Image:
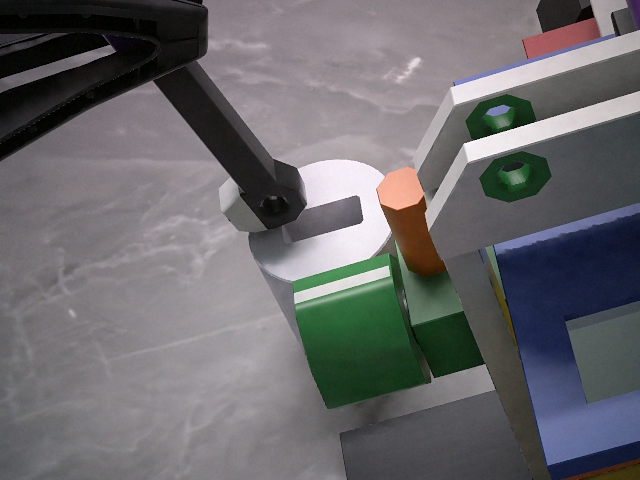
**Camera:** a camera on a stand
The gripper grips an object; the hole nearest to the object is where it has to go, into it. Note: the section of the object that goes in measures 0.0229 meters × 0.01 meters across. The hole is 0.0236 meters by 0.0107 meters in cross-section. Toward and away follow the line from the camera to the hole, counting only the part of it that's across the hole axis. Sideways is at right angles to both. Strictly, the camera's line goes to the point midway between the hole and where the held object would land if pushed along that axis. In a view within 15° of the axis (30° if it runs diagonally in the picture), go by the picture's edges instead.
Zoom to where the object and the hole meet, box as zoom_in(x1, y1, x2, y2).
zoom_in(110, 40, 420, 350)
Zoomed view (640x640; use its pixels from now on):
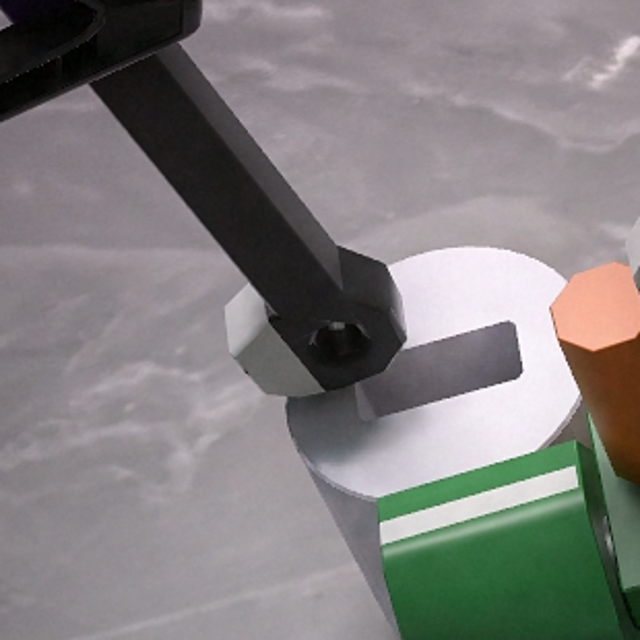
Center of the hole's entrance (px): (437, 370)
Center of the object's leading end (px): (351, 360)
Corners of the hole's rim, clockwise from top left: (351, 364), (514, 318), (524, 377), (359, 423)
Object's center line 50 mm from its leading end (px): (178, 145)
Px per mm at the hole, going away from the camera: 5.5
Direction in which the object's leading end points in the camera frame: [0.43, 0.54, 0.72]
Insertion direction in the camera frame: [0.28, 0.59, 0.76]
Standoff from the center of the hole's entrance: 1.8 mm
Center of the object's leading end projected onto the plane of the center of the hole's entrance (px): (354, 367)
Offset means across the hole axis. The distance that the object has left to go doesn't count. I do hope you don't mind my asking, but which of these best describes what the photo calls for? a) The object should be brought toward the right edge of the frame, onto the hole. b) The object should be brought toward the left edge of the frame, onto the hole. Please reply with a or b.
a
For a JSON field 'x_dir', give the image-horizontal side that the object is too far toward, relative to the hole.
left
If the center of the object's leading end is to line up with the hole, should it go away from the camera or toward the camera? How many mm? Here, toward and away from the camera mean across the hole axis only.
Toward, 7.1 mm
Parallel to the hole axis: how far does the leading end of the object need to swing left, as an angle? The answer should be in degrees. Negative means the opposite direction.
9
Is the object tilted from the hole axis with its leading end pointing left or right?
Right
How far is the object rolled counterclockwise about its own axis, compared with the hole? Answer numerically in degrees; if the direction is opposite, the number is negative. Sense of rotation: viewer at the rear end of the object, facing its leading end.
0
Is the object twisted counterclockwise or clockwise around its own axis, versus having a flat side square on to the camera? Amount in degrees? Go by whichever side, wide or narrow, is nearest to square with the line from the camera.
Clockwise, 23 degrees
